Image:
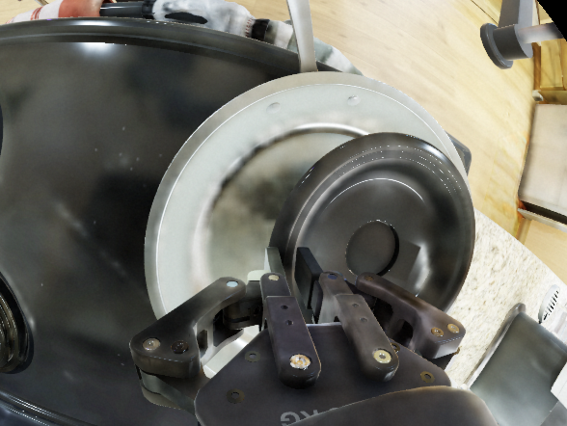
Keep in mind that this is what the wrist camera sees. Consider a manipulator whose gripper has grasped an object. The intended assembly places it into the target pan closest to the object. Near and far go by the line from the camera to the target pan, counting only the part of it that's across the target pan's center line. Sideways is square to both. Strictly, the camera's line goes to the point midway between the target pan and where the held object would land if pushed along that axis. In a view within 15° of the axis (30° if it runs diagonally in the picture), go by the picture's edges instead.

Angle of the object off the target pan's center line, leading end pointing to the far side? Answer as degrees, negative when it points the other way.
-1

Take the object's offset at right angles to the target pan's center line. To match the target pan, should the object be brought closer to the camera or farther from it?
Closer

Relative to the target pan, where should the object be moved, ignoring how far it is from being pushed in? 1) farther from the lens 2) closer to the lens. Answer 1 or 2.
2
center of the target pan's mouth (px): (344, 266)
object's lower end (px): (370, 249)
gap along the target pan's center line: 7.4 mm
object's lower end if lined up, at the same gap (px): (348, 269)
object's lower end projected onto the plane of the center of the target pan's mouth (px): (366, 246)
